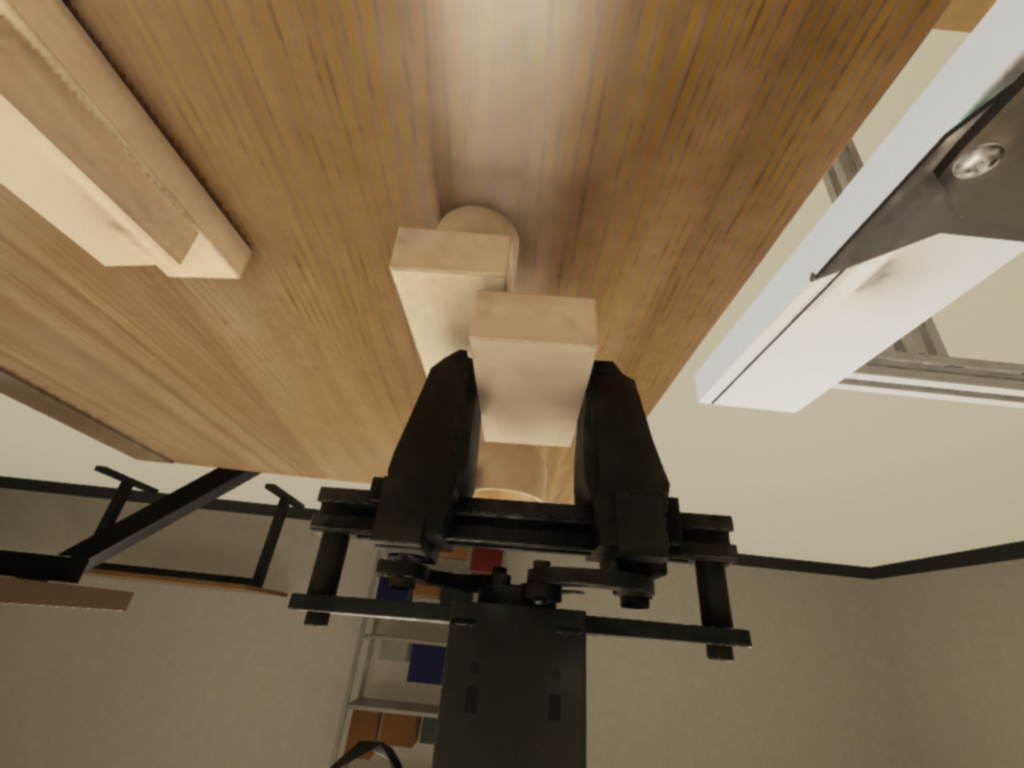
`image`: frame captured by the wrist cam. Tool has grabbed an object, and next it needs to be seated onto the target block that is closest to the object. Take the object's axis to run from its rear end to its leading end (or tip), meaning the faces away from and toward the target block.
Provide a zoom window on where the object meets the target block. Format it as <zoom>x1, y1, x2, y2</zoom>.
<zoom>320, 50, 770, 500</zoom>
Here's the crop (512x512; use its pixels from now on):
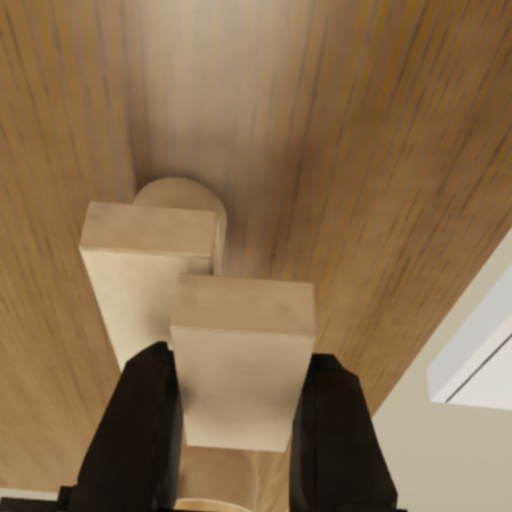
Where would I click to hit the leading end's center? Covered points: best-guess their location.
[241, 354]
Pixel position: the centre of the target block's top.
[160, 331]
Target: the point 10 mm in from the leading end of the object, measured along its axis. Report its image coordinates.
[239, 387]
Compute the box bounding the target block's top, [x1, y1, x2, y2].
[73, 246, 219, 389]
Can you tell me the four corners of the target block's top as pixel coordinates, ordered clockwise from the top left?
[73, 246], [215, 254], [219, 389], [123, 382]
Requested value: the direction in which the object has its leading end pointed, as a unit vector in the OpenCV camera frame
[0.08, -0.86, 0.50]
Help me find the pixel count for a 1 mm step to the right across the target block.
3.7
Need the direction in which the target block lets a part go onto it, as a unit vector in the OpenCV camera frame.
[0.09, -0.87, 0.48]
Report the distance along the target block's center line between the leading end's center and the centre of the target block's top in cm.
0.43 cm
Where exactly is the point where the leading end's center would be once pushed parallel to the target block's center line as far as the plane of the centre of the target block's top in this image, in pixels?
[242, 341]
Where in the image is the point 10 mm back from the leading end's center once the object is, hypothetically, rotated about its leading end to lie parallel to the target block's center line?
[238, 387]
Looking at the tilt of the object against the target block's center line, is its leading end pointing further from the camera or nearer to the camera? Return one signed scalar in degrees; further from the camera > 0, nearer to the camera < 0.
1
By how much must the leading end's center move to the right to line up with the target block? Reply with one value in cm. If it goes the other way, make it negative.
-2.22
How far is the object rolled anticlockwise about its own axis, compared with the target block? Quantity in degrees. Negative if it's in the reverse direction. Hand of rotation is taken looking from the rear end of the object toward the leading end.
-1
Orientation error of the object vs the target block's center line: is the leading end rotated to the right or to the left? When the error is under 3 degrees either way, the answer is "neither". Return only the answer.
neither
